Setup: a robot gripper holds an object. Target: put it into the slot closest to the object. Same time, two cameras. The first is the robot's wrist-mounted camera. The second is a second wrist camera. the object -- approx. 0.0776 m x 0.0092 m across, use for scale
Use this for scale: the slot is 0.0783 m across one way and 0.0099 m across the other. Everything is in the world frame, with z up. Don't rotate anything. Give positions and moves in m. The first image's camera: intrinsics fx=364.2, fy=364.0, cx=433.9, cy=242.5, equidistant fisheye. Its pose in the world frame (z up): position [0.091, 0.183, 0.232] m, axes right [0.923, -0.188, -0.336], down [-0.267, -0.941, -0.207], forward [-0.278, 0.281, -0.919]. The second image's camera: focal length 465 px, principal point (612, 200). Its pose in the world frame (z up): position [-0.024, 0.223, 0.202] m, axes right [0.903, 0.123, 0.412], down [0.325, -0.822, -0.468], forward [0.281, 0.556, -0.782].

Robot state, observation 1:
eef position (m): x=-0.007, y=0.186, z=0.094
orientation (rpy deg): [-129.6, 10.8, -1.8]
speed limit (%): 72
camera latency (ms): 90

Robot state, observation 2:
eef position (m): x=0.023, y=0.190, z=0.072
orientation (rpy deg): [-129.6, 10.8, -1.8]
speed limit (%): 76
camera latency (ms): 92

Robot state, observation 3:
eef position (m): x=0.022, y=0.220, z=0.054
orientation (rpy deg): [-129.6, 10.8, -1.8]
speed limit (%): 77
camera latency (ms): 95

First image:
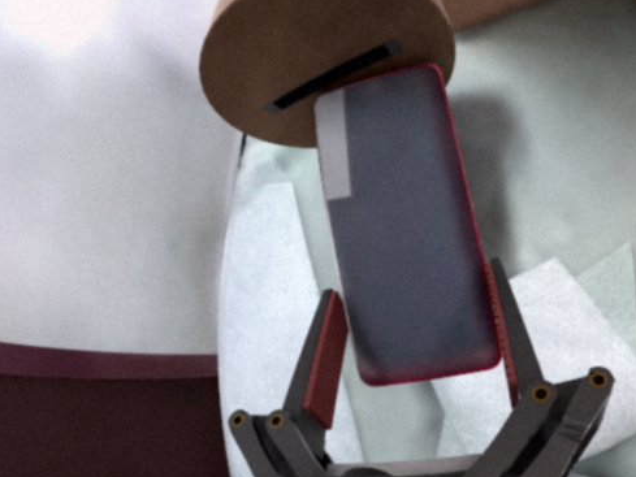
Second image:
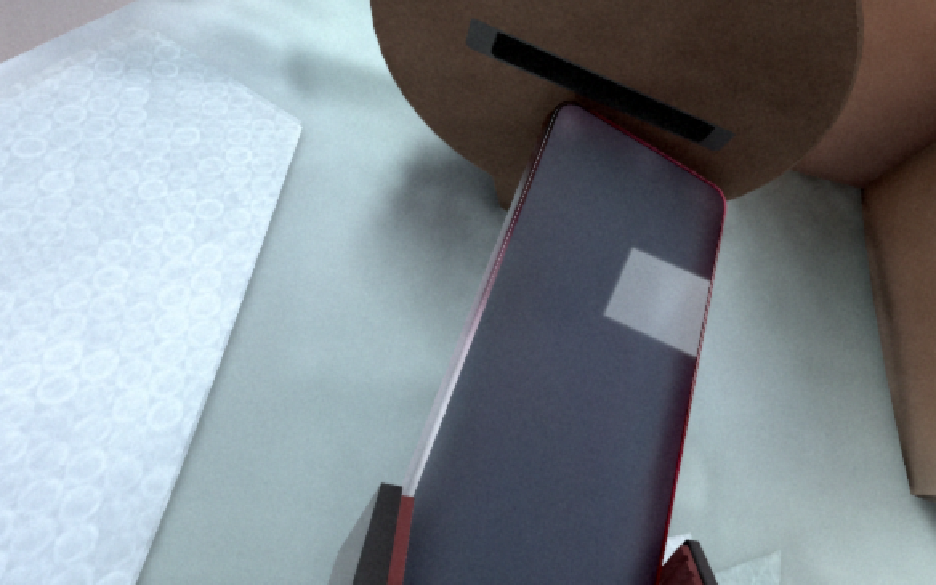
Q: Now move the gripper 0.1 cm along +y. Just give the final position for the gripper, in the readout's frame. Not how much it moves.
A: x=0.022, y=0.221, z=0.054

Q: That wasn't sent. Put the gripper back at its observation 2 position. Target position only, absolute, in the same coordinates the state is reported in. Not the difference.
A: x=0.023, y=0.190, z=0.072
